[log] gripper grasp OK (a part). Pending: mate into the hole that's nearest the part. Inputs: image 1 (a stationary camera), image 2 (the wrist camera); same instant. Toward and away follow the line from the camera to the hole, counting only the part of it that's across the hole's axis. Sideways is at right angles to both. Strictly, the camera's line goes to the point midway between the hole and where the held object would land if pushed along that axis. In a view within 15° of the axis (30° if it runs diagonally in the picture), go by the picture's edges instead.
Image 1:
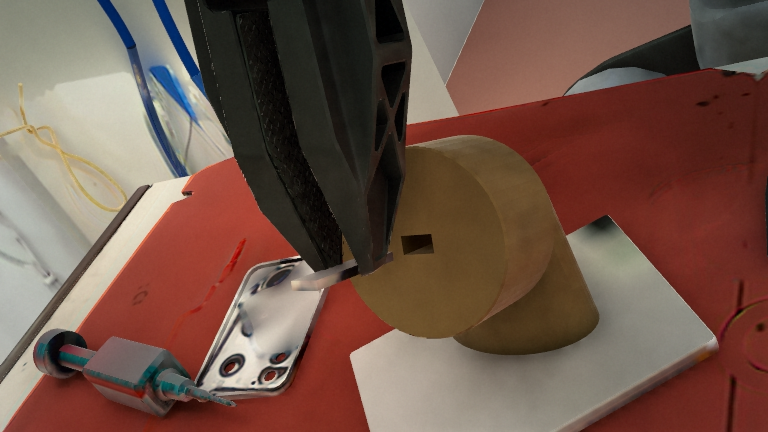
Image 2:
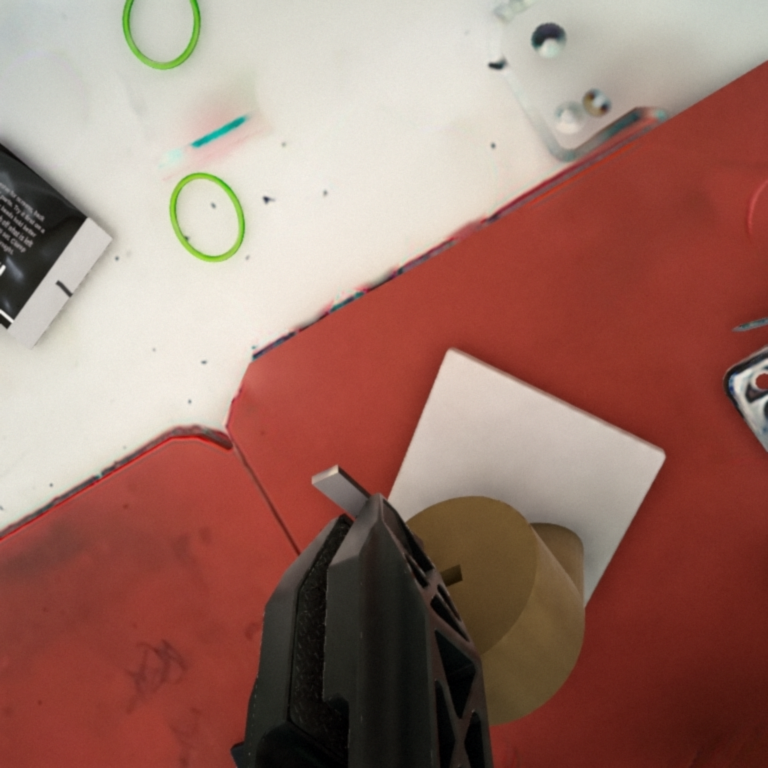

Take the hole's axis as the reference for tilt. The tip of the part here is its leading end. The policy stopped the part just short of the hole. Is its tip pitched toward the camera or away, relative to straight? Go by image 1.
Its tip is pitched away from the camera.
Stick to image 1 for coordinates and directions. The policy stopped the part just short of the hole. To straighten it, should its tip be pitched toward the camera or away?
Its tip should be pitched toward the camera.
